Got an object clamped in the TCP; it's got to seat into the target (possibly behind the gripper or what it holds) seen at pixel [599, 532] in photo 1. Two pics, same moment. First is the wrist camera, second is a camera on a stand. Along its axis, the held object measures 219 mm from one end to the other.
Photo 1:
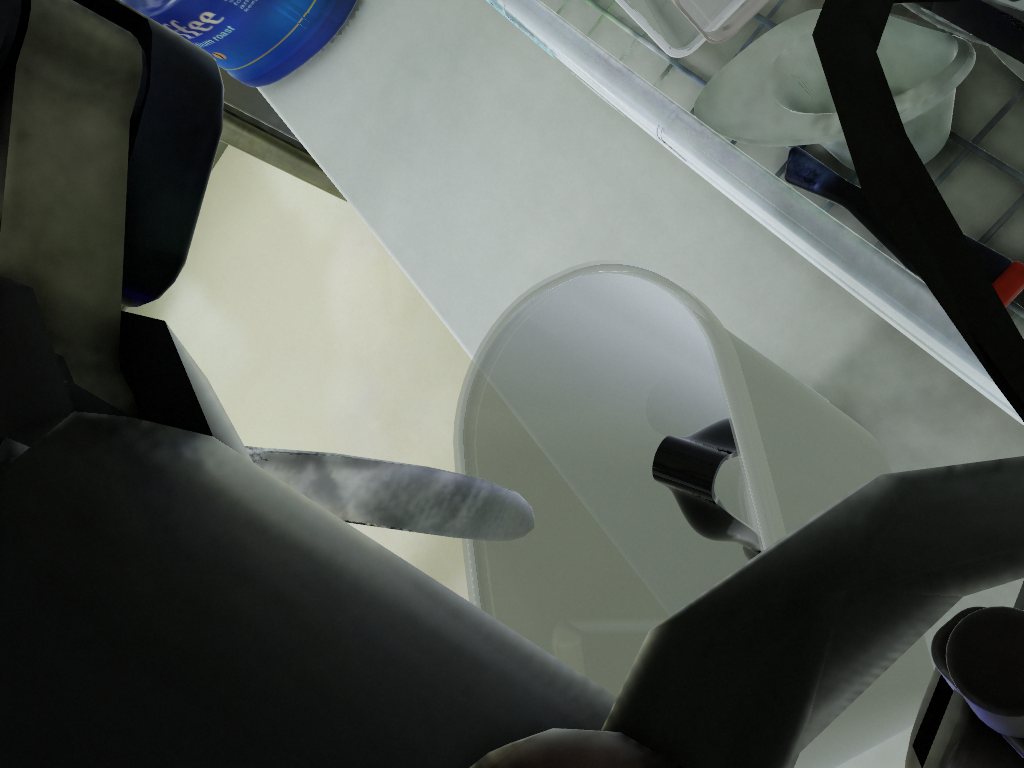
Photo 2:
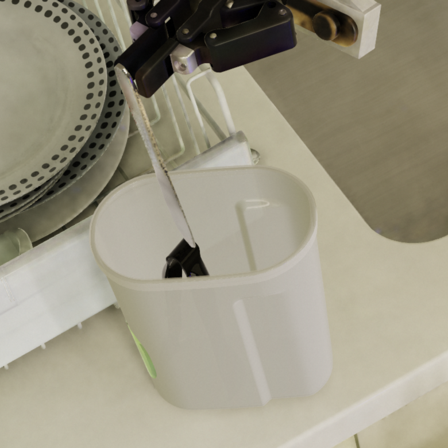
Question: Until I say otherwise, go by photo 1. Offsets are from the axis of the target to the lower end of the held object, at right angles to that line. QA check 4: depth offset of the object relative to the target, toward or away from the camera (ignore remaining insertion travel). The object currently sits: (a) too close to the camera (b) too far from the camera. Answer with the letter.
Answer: b
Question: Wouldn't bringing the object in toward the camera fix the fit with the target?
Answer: Yes
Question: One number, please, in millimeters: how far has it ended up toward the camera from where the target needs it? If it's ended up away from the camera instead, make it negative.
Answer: -22 mm
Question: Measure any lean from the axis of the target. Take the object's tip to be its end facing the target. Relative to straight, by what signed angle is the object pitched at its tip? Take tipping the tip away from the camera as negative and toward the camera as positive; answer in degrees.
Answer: +5°
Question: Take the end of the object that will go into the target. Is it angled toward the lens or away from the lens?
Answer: Toward the lens
